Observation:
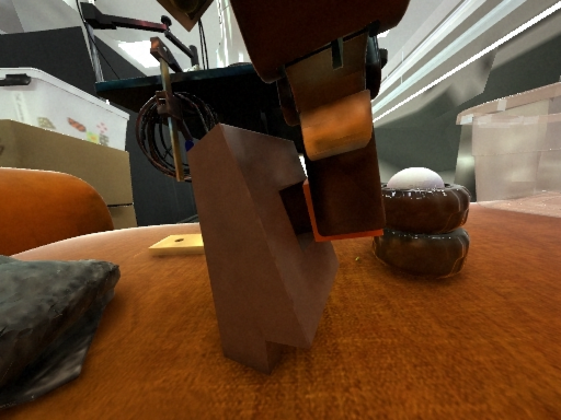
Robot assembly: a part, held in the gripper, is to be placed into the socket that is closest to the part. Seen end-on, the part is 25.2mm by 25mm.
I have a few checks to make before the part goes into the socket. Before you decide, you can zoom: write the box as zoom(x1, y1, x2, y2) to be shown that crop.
zoom(220, 120, 370, 270)
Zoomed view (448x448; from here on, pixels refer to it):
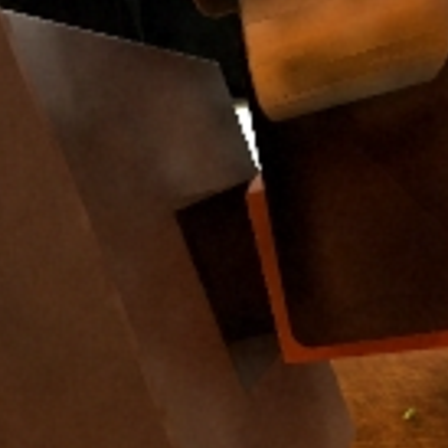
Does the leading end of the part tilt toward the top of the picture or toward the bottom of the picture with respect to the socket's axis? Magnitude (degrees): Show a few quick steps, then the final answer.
Leading end at (273, 252)
10 mm back along its center line: (339, 241)
If it were straight, that would be at (335, 232)
The difference has a component of 9.5 px toward the bottom of the picture
At about 6.75 px/mm, that's 9.5 / 6.75 = 1.4 mm
Its back end leans asin(1.4 / 10) = 8° that way, so its leading end points toward the top of the picture
Answer: 8° up
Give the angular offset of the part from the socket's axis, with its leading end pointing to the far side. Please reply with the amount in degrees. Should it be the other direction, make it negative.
-13
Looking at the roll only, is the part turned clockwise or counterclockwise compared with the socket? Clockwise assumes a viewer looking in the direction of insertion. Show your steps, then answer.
Across its leading end, its midline runs from (256, 174) to (289, 323)
Matched to the socket, that would run from (258, 172) to (288, 329)
So it's rolled about 10° counterclockwise
Answer: counterclockwise
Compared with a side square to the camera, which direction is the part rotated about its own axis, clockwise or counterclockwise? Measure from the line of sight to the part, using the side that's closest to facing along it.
counterclockwise
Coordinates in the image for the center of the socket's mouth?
(246, 273)
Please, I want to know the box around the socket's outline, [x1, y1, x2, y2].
[169, 180, 302, 396]
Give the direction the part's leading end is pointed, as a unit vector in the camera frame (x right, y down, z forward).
[-0.93, 0.16, 0.33]
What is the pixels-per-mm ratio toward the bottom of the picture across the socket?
6.1
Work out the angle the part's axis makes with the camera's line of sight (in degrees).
82
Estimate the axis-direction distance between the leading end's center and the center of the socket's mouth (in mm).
5.8
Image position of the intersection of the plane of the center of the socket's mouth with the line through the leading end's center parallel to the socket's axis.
(241, 263)
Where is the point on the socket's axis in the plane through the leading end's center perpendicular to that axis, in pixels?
(278, 263)
